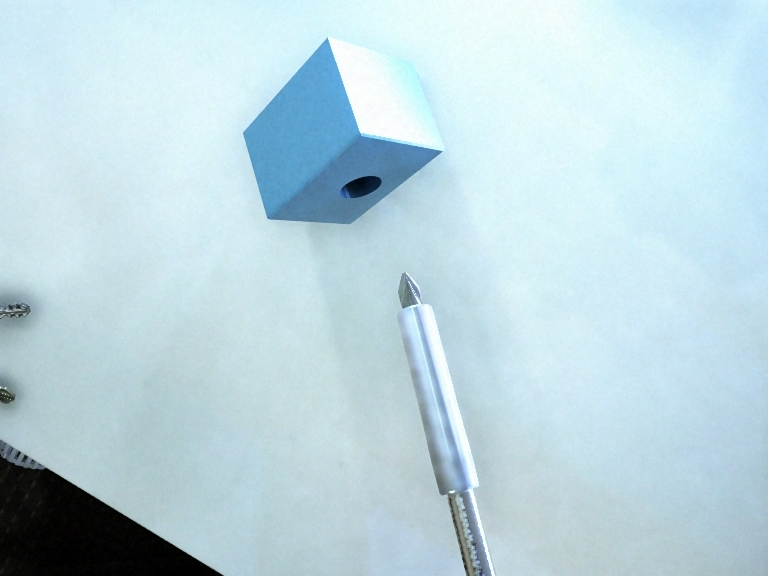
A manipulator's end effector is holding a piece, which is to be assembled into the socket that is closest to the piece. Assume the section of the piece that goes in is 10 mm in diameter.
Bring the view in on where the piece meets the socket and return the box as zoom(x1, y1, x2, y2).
zoom(230, 130, 470, 370)
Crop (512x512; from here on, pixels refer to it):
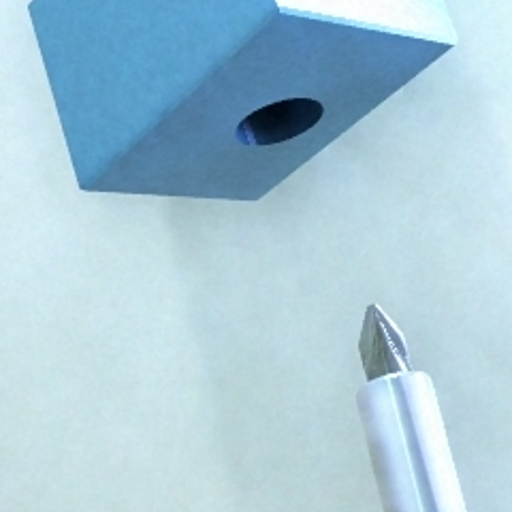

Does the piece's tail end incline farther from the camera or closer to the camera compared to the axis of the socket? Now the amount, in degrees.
2 deg closer

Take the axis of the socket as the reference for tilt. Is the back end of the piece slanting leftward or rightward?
It slants leftward.

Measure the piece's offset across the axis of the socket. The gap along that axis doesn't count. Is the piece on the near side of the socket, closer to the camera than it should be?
No

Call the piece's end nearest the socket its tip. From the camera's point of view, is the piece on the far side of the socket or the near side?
The far side

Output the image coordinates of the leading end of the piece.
(371, 305)

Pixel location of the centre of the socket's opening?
(279, 122)

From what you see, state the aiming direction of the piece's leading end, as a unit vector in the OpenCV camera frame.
[-0.22, -0.92, 0.31]

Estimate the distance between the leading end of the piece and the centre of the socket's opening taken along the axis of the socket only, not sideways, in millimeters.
27.5

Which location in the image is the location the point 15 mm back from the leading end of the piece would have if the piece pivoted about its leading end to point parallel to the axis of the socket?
(407, 411)

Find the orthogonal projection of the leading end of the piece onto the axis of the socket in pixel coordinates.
(341, 308)

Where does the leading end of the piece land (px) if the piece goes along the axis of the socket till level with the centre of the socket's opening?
(309, 121)

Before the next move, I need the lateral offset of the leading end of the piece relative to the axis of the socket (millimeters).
4.8
